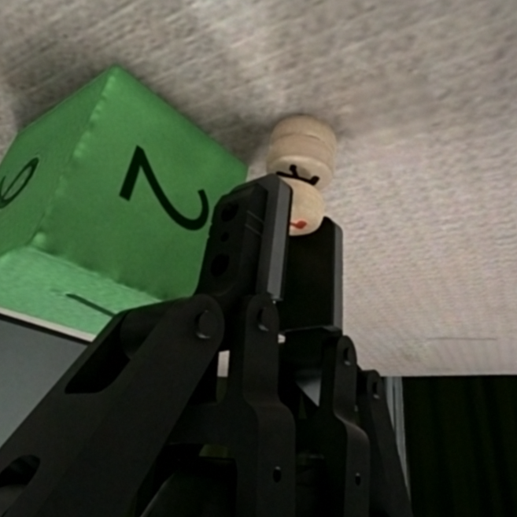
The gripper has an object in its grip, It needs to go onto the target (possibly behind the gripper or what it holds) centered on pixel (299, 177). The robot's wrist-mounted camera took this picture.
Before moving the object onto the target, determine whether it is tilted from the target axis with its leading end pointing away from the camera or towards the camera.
Towards
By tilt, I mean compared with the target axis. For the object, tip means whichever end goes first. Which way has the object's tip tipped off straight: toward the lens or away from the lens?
Toward the lens, by 3°.
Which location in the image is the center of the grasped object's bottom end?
(289, 194)
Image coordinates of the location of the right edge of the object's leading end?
(323, 199)
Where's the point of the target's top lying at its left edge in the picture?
(265, 174)
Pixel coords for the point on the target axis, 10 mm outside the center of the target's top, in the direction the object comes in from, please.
(296, 201)
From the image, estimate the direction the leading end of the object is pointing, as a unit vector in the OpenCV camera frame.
[0.13, -0.85, 0.50]
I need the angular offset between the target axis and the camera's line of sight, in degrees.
56 degrees
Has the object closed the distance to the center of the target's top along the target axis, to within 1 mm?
No
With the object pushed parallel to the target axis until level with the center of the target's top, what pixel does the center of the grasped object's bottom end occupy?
(291, 176)
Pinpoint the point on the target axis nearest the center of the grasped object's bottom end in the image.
(297, 195)
